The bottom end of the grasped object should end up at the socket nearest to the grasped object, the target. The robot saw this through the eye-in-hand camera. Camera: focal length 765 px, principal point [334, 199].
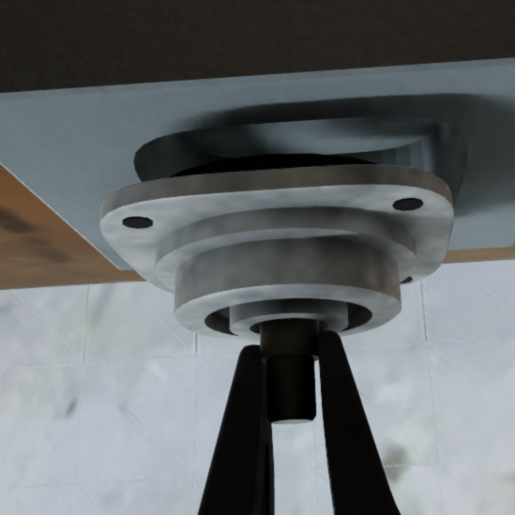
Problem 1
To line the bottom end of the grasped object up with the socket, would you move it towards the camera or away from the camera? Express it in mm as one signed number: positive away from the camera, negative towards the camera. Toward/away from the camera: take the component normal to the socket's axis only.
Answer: 7
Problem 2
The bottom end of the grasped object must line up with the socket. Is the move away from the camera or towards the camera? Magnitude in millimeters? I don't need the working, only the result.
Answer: away, 7 mm
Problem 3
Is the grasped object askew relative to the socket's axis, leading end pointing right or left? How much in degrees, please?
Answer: 0°
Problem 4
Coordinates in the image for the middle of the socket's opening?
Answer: [308, 192]
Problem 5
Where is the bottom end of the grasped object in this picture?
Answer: [286, 215]
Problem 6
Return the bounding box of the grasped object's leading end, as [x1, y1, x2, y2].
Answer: [136, 153, 430, 260]
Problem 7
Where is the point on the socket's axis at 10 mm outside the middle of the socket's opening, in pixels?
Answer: [309, 241]
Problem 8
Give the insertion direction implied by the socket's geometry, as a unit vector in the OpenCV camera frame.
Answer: [-0.05, -0.93, 0.37]
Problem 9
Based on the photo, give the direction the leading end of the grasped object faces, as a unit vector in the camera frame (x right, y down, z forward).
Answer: [-0.05, -0.93, 0.38]
